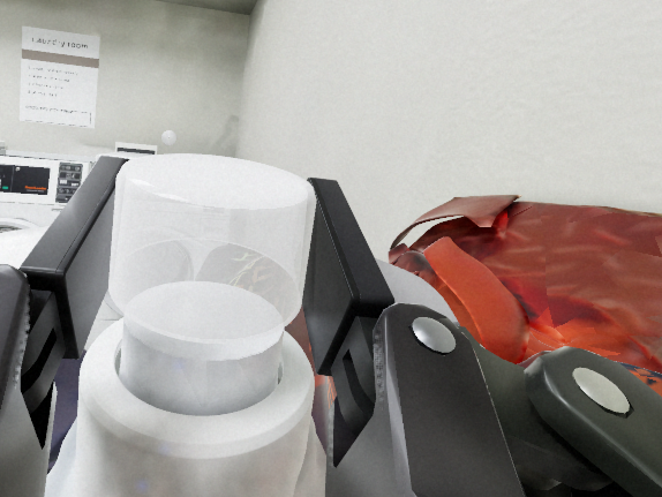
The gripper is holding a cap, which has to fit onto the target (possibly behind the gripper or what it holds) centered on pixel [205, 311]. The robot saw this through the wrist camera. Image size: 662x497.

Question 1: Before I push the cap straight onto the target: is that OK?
No. Tilt the cap's rear end 8° away from the camera, pivoting on its leading end. Move the cap 0.0031 m away from the camera. Then push it straight on.
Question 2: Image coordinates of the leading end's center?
[207, 277]
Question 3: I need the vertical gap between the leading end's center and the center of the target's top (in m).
0.0104 m
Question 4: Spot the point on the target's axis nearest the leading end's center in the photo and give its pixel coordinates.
[208, 273]
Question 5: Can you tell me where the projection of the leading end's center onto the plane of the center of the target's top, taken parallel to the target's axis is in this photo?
[204, 317]
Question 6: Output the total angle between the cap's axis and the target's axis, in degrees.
8°
